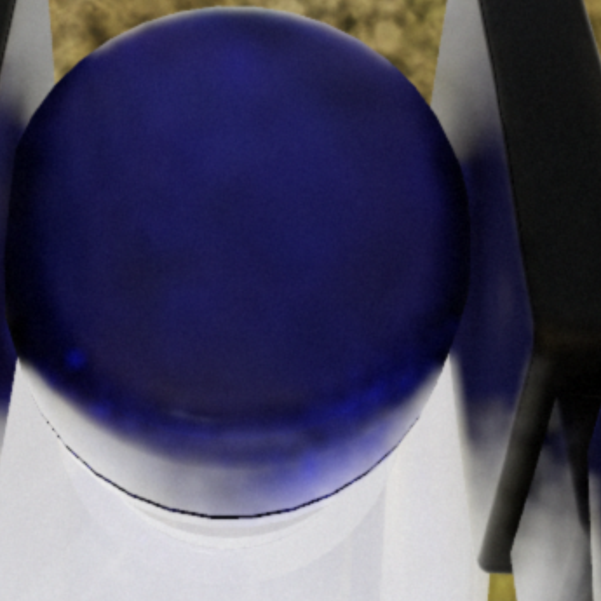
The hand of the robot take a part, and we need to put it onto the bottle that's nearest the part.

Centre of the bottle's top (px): (230, 359)
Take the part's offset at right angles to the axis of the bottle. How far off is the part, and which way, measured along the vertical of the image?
2.5 mm toward the top
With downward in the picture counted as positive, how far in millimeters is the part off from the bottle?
-2.5 mm
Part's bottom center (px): (232, 307)
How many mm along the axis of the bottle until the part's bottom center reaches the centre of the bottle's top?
Hard to tell from nearly end-on: probably 0 to 12 mm. A look from the side would help.
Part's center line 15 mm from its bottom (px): (233, 230)
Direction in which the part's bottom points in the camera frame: [-0.01, 0.49, 0.87]
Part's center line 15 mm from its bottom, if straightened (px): (233, 262)
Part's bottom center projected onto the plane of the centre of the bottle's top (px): (231, 327)
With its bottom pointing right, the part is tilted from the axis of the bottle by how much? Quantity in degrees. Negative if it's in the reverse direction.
0
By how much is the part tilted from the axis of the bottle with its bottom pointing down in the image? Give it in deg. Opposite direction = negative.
+8
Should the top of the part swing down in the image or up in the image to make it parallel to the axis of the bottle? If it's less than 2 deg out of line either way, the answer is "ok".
Down
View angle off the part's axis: 19 deg
